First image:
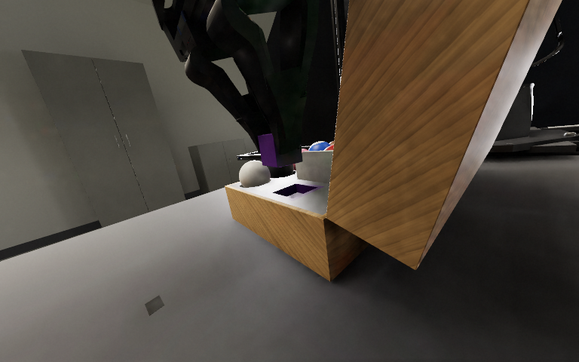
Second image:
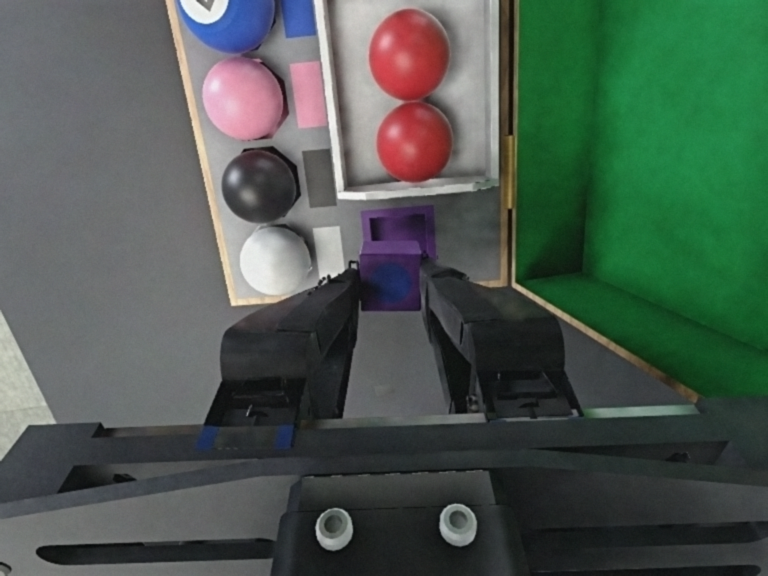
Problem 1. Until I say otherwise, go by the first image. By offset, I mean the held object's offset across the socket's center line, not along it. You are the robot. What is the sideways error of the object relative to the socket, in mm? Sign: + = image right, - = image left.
-5.9 mm
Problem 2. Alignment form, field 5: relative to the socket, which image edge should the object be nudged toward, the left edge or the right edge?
Right edge
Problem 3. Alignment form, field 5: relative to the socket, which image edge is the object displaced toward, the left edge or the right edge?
Left edge
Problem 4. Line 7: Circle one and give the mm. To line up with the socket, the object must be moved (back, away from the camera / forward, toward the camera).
Forward, toward the camera, 0.7 mm
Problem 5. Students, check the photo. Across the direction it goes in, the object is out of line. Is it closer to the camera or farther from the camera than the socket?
Farther
